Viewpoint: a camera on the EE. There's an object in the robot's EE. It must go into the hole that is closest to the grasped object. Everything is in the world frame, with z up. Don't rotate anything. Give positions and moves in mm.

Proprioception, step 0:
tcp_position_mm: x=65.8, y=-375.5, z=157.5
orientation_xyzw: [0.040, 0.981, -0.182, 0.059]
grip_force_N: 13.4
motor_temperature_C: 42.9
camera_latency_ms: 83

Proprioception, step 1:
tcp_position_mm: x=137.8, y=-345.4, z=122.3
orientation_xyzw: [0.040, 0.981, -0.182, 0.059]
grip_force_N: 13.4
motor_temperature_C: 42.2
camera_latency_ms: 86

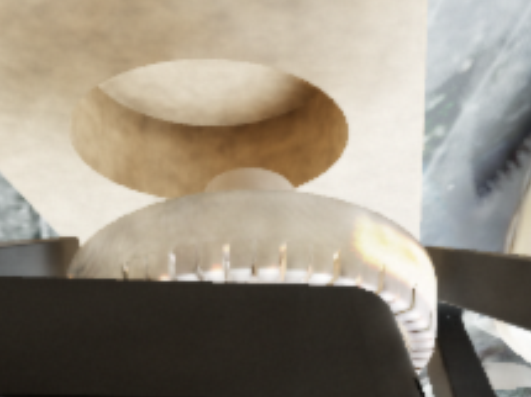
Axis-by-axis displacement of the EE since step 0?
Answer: x=72.0, y=30.1, z=-35.2
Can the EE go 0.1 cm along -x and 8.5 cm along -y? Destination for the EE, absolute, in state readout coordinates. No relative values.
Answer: x=136.8, y=-430.4, z=122.3
